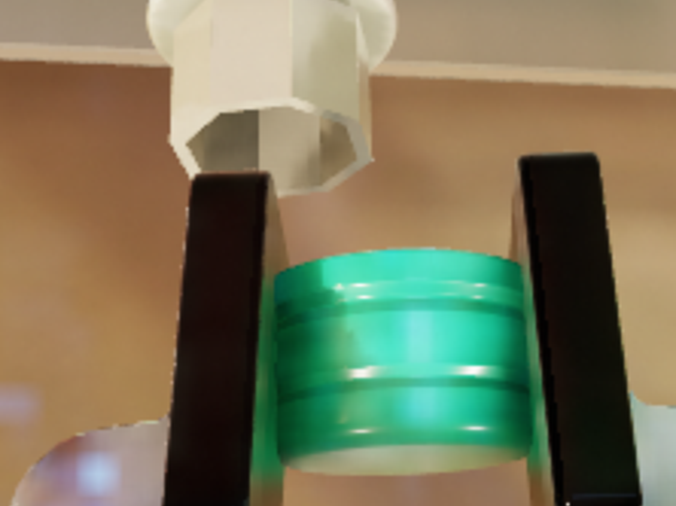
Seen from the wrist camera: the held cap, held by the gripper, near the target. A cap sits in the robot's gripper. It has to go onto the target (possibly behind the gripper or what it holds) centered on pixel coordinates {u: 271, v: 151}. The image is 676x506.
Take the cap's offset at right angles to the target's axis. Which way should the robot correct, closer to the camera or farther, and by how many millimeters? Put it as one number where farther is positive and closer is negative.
+2.2 mm

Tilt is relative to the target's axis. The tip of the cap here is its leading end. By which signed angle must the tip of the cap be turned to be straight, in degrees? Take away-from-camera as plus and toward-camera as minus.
+10°

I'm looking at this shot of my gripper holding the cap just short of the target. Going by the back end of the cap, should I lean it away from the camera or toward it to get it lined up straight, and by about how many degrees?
Toward the camera, 10°

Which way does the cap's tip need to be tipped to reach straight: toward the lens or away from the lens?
Away from the lens, by 10°.

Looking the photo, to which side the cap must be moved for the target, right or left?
Left

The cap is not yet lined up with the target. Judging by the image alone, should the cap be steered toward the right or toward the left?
Toward the left
